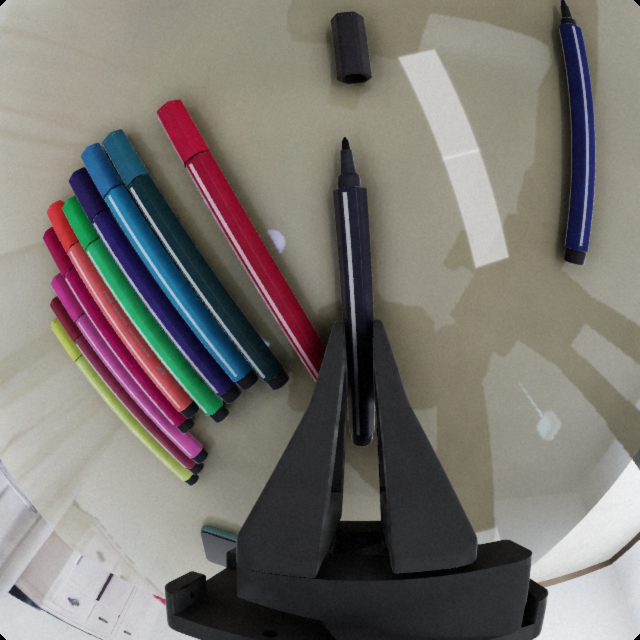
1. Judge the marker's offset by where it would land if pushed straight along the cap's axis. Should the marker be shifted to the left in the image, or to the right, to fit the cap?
It should be shifted to the right.

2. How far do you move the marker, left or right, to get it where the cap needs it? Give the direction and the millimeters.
5.1 mm right
